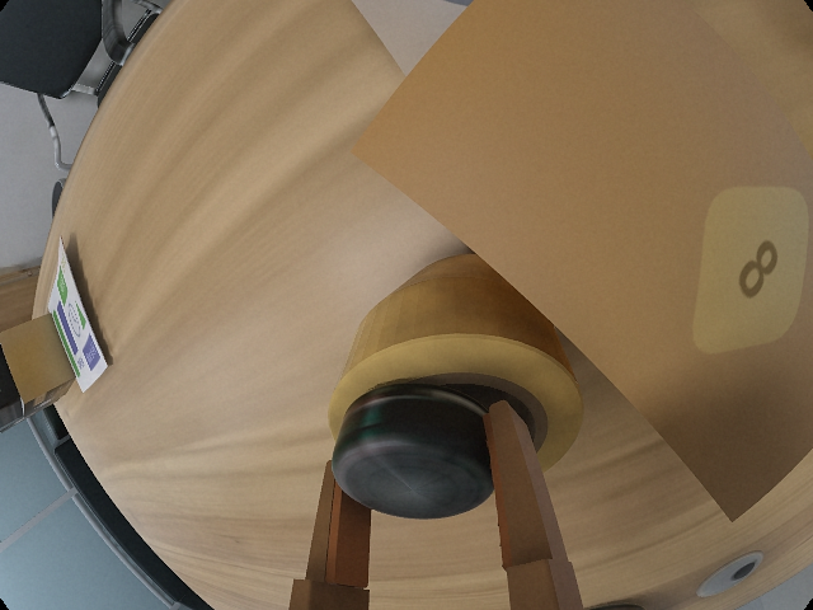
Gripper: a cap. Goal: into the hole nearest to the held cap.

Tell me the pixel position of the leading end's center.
(419, 437)
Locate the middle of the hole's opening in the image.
(456, 440)
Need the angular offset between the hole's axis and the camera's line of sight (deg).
53
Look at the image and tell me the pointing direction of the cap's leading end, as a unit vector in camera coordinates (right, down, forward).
[0.11, -0.50, 0.86]
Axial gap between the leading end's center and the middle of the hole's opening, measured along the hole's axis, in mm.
1.7 mm
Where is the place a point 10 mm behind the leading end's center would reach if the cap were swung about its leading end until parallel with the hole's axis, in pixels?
(416, 468)
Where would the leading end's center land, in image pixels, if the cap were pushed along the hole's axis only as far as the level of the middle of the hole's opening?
(419, 432)
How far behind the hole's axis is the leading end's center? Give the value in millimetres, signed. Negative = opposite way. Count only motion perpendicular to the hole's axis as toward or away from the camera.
-3.3
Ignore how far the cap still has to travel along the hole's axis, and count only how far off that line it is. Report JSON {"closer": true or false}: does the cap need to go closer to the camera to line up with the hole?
{"closer": false}
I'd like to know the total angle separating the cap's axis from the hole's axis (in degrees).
1
